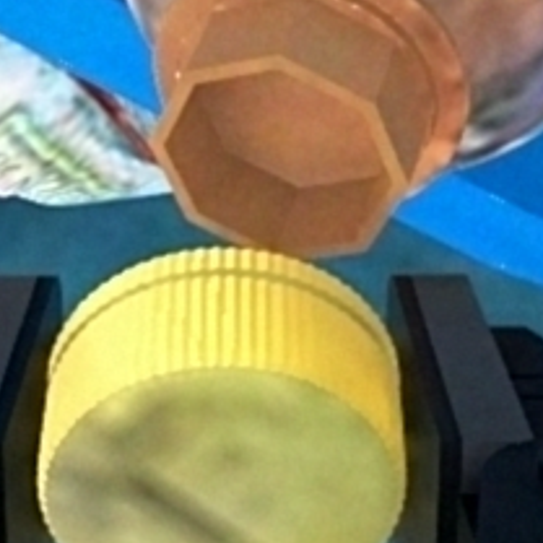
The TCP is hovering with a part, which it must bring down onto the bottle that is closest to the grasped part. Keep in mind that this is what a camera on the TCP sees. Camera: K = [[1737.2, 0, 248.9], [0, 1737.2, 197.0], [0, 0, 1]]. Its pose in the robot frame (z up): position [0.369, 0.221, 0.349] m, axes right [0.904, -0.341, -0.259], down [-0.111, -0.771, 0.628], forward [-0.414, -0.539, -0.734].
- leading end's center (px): [224, 386]
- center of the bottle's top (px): [275, 164]
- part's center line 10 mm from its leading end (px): [224, 467]
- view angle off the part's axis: 41°
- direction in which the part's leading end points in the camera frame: [-0.01, -0.58, 0.82]
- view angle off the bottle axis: 41°
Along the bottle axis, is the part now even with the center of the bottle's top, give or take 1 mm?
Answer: no
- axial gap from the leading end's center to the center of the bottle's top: 2.23 cm
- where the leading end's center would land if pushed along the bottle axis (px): [287, 222]
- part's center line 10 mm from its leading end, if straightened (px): [191, 472]
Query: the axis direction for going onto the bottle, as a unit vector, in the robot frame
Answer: [0.00, 0.00, -1.00]
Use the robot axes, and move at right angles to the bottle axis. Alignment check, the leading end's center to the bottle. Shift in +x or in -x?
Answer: +x
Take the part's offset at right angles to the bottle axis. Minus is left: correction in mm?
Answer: -3.0 mm
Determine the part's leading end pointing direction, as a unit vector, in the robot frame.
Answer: [-0.29, 0.01, -0.96]
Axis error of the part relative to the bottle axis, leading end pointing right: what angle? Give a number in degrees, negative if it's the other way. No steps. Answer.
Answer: -14
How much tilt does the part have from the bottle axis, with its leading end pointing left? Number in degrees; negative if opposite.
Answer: 14
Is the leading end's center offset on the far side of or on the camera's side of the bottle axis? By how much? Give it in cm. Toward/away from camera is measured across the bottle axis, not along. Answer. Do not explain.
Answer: 0.63 cm to the far side
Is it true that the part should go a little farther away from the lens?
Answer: No
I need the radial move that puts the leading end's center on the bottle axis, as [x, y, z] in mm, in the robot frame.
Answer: [1.3, 6.8, 0.0]
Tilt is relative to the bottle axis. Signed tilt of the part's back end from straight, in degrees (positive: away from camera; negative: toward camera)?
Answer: -10°
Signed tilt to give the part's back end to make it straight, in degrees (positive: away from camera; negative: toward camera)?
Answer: +10°
